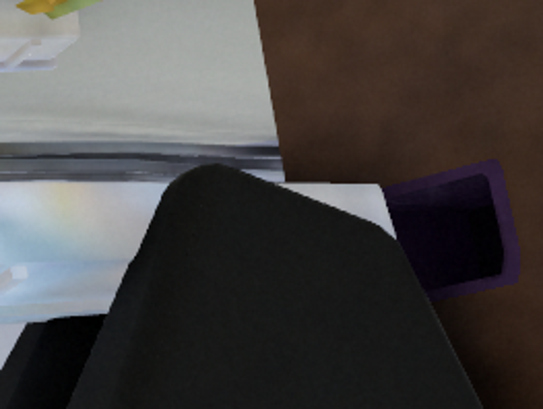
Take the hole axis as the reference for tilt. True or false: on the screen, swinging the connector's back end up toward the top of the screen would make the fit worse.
False
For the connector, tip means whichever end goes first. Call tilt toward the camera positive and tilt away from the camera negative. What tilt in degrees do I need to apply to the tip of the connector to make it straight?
-13.3°
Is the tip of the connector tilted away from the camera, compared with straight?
No
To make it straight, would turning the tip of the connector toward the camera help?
No
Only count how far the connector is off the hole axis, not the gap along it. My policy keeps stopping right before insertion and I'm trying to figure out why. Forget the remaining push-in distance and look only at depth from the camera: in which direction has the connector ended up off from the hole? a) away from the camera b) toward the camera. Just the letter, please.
a
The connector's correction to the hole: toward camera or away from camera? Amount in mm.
Toward camera, 4.5 mm.
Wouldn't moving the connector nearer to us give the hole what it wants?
Yes
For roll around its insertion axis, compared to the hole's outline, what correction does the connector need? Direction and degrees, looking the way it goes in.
Clockwise 9.0°
